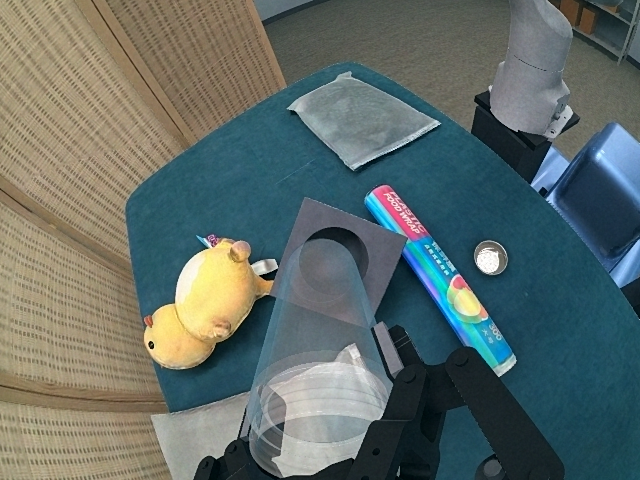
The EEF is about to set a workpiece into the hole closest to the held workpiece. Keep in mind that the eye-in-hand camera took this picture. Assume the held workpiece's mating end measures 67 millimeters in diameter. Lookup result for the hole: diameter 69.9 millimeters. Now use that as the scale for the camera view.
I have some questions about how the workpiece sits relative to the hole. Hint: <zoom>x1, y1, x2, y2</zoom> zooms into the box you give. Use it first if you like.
<zoom>140, 90, 530, 480</zoom>
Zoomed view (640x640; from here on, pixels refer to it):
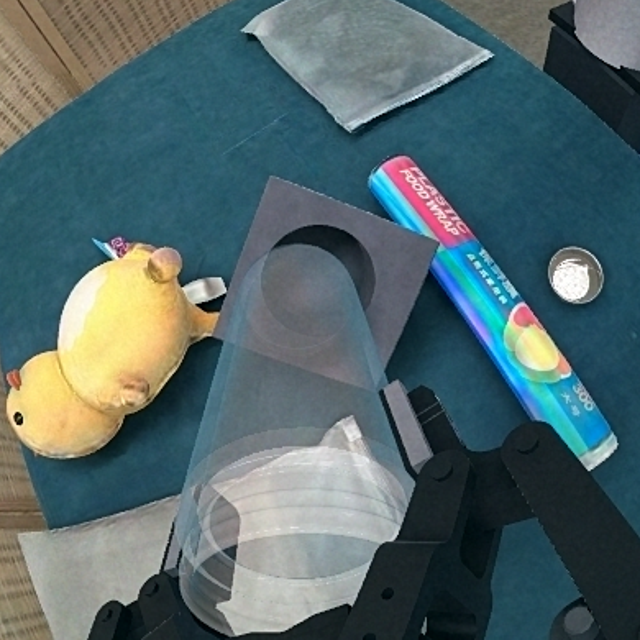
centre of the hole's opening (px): [318, 282]
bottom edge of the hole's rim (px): [317, 336]
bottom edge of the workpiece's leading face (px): [297, 348]
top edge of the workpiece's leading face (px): [297, 243]
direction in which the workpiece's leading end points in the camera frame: [-0.01, -0.27, 0.96]
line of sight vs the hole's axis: 13.2°
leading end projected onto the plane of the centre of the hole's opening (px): [296, 291]
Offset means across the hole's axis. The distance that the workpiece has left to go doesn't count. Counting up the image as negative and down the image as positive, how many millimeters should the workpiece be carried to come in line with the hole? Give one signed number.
-6.0 mm
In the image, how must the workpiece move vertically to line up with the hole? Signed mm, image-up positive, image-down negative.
+6.0 mm
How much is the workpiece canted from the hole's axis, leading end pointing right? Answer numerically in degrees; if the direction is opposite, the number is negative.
0.4
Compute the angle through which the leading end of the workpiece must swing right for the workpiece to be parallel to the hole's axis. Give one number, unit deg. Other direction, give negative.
-0.4
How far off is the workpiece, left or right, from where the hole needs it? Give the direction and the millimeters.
13.2 mm left
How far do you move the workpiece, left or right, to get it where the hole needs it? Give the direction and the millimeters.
13.2 mm right
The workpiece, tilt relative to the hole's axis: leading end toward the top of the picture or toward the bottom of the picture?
up
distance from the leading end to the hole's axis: 14.5 mm
